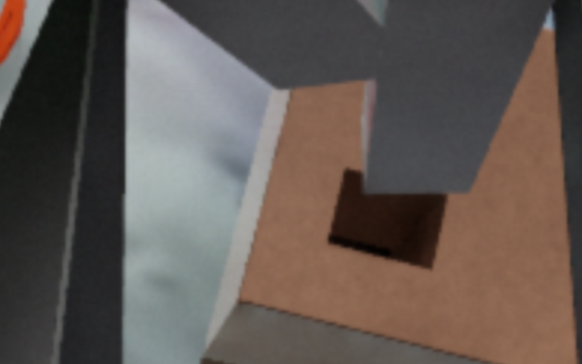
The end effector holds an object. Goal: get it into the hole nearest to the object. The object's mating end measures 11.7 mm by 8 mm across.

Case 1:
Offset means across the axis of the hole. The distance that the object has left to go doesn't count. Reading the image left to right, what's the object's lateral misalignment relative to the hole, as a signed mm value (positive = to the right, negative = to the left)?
-4 mm
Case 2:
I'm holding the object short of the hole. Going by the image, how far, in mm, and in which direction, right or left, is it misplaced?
4 mm, left
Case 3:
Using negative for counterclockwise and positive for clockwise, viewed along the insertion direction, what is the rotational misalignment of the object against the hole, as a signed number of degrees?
-13.9°
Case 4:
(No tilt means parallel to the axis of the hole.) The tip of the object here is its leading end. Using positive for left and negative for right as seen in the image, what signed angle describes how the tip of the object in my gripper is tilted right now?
-8.5°
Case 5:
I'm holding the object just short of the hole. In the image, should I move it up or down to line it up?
up
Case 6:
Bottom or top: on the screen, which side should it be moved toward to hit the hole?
top
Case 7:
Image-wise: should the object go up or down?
Up
